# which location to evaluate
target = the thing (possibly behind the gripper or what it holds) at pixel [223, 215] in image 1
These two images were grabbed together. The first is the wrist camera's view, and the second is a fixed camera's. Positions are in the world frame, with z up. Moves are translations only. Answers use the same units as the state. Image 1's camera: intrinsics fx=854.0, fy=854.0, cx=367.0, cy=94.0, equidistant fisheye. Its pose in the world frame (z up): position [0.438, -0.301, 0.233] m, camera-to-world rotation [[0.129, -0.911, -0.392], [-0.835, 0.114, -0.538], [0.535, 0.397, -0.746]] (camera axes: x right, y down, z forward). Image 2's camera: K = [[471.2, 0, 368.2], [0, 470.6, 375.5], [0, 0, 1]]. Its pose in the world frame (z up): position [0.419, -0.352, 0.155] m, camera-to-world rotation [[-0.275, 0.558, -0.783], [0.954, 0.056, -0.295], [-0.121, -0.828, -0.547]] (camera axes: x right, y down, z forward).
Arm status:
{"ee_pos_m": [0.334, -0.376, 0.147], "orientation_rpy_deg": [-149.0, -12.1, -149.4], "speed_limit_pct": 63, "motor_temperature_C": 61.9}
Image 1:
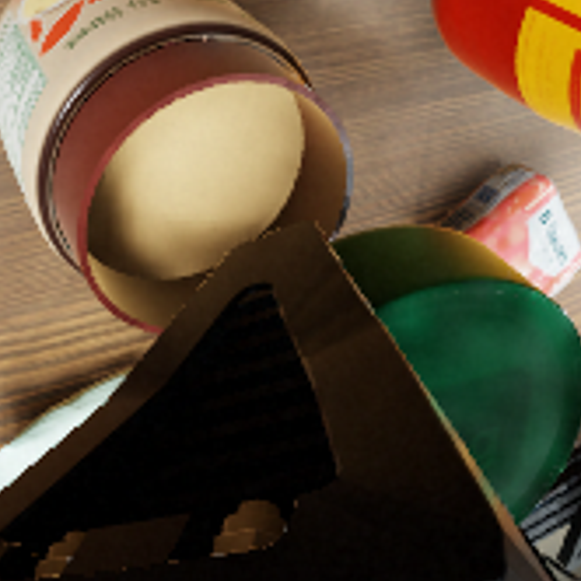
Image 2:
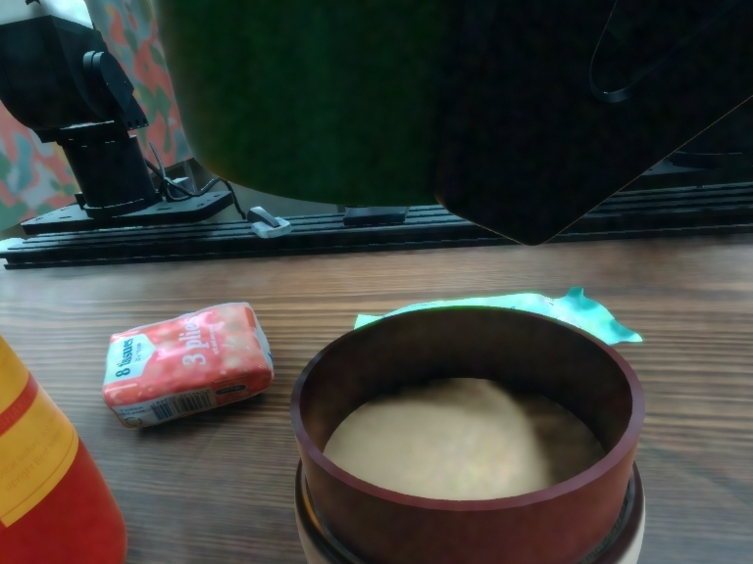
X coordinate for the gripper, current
0.334

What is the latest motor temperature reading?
61.9 C

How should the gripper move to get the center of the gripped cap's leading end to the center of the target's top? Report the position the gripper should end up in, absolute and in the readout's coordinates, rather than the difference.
[0.351, -0.365, 0.107]
